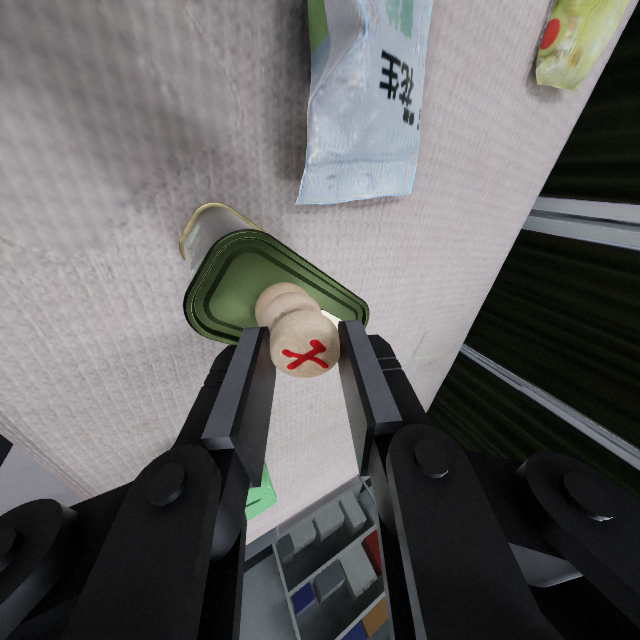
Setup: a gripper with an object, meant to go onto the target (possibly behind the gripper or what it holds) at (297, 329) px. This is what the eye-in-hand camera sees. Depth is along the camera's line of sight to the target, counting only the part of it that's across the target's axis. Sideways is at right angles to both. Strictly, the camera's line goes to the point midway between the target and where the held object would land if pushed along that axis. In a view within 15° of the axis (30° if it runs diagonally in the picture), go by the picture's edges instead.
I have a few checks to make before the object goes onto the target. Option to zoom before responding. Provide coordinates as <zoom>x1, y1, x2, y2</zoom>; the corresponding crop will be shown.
<zoom>220, 280, 350, 410</zoom>
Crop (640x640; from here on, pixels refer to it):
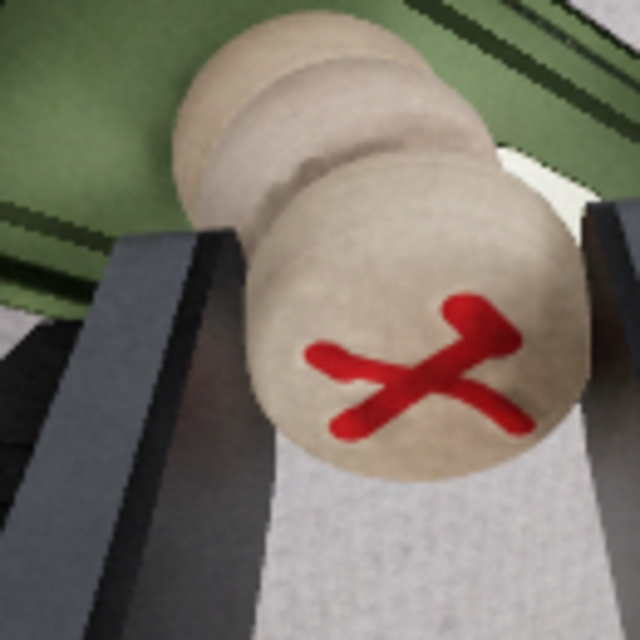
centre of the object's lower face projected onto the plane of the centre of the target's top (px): (389, 238)
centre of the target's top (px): (381, 242)
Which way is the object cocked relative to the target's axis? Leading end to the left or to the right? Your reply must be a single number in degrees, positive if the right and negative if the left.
21
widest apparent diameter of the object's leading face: 320 px
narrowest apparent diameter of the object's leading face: 252 px
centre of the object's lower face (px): (419, 277)
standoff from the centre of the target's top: 5.6 mm
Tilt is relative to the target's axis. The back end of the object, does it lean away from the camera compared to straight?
No
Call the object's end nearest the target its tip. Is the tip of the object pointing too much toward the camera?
No
